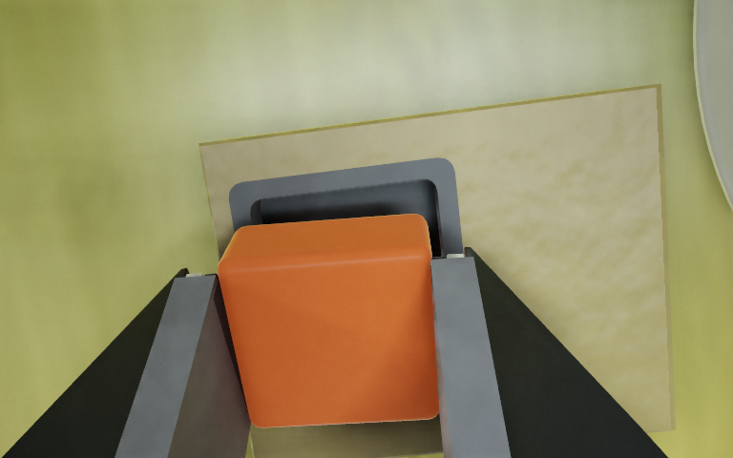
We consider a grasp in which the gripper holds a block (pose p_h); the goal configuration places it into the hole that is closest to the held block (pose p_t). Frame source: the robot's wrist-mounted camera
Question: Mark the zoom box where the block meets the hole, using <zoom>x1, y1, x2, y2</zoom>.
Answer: <zoom>120, 28, 550, 458</zoom>
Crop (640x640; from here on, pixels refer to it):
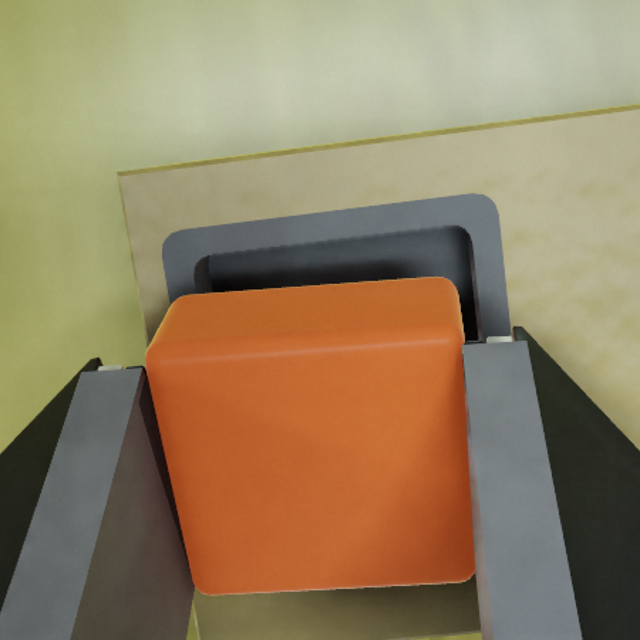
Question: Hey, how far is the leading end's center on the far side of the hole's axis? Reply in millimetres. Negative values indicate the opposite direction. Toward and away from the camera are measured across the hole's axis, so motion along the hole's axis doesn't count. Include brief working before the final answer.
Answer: Leading end at (327, 403), hole at (347, 375)
Gap along the axis ≈ 7.4 mm
Pushed straight in, it lands at (332, 385)
Its miss has a component of 13.0 px farther from the camera
Scale that way ≈ 7.88 px/mm
Offset = 13.0 / 7.88 = 1.6 mm
=> +1.6
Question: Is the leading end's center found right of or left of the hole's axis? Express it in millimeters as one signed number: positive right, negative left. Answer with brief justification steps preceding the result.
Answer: Leading end at (327, 403), hole at (347, 375)
Gap along the axis ≈ 7.4 mm
Pushed straight in, it lands at (332, 385)
Its miss has a component of 12.8 px left
Scale that way ≈ 8.17 px/mm
Offset = 12.8 / 8.17 = 1.6 mm
=> -1.6
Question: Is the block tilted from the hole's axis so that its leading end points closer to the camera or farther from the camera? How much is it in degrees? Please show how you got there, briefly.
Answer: Leading end at (327, 403)
10 mm back along its center line: (320, 452)
If it were straight, that would be at (320, 431)
The difference has a component of 21.6 px farther from the camera
At about 9.12 px/mm, that's 21.6 / 9.12 = 2.4 mm
Its rear end leans asin(2.4 / 10) = 14° that way, so its leading end points closer to the camera
=> closer, 14 deg
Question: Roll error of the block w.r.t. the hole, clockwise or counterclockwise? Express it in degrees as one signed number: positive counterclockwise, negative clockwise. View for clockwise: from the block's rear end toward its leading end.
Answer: -2
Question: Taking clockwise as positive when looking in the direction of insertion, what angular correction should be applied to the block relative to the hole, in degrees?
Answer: -2°
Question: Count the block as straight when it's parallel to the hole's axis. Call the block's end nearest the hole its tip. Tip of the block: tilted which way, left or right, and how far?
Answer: 3° to the left
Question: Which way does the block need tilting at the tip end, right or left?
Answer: Right
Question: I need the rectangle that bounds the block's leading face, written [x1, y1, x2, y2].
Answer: [171, 270, 468, 519]
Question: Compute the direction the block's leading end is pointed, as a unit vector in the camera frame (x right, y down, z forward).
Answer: [0.03, -0.42, 0.91]
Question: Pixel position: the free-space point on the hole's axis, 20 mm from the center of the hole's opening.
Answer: (336, 428)
